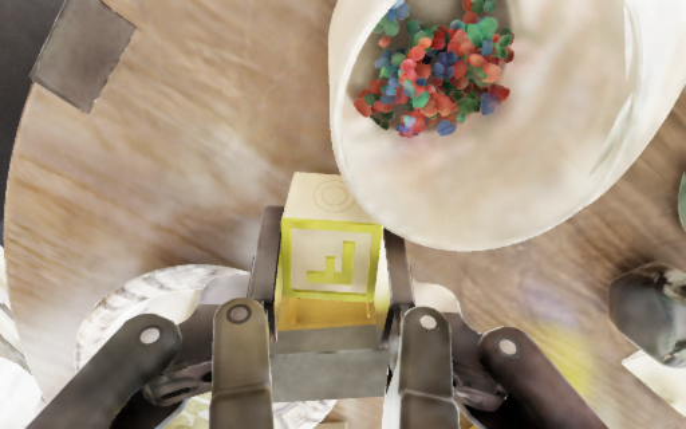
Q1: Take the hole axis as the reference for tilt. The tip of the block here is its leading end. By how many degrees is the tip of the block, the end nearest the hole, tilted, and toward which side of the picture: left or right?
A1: 8° to the left
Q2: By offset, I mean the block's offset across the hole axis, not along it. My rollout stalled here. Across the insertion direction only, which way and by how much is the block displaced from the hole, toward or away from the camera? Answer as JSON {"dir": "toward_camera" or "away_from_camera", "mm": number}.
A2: {"dir": "toward_camera", "mm": 11.2}
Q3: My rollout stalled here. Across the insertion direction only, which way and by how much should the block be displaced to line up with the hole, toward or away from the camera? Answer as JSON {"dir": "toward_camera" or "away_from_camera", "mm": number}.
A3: {"dir": "away_from_camera", "mm": 11.2}
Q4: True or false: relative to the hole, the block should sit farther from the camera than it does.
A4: True
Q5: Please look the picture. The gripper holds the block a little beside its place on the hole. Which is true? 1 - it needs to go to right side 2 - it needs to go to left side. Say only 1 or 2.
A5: 2
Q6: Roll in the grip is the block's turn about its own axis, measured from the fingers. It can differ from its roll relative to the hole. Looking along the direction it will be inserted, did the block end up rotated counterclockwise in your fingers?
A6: No
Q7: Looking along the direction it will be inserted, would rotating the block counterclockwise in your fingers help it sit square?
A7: Yes
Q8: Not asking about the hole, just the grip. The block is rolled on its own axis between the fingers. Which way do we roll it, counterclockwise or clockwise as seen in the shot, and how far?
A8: Counterclockwise, 3°
